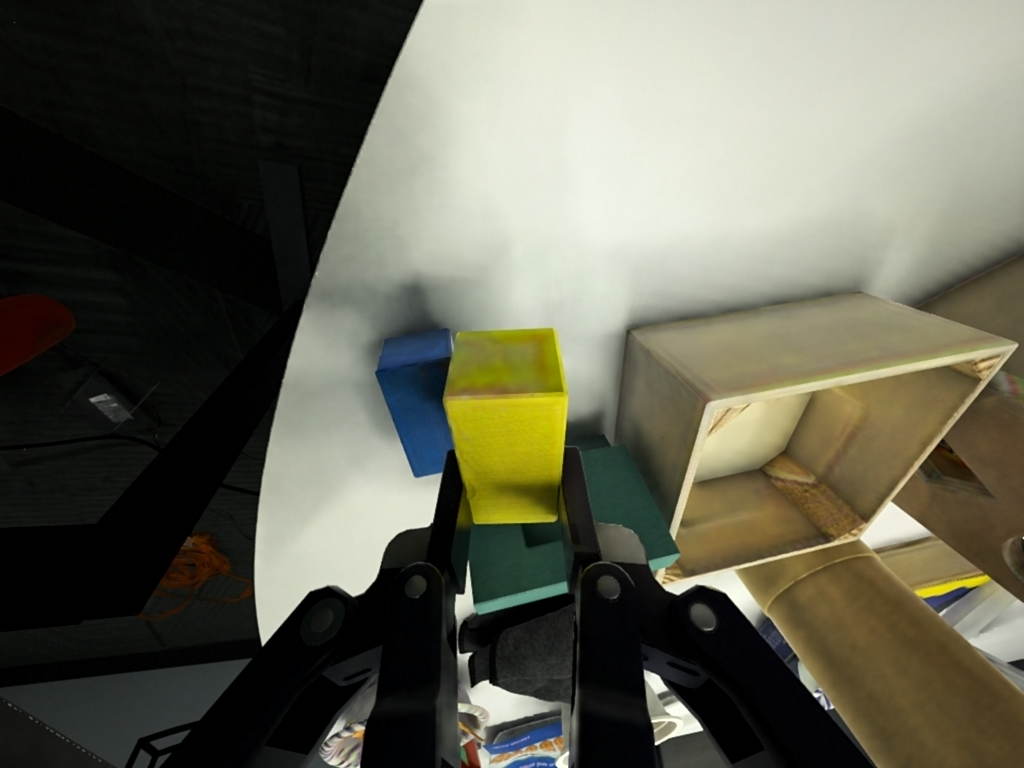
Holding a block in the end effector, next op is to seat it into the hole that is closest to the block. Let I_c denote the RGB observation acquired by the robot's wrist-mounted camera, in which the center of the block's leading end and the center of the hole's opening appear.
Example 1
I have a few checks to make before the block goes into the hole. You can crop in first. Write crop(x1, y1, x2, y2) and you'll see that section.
crop(360, 340, 750, 730)
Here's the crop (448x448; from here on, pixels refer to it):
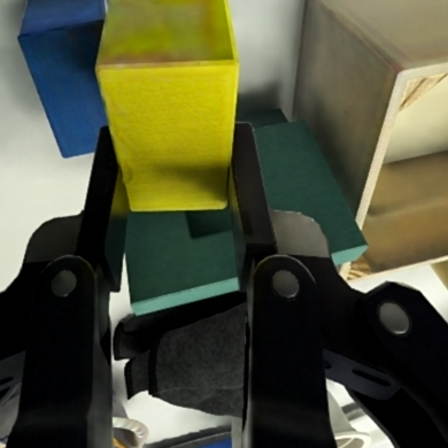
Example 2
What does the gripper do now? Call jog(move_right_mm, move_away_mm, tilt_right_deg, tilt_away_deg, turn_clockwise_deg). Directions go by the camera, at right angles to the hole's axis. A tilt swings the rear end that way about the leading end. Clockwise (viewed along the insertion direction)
jog(14.7, 7.9, 0, -6, -11)
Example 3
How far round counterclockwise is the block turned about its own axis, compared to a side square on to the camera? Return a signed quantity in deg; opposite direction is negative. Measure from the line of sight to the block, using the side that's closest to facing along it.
-4
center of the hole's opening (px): (219, 192)
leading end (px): (177, 169)
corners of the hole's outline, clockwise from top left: (174, 166), (245, 151), (270, 220), (190, 239)
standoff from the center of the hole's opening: 35.5 mm
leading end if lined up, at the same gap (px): (223, 147)
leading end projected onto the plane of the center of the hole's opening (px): (181, 212)
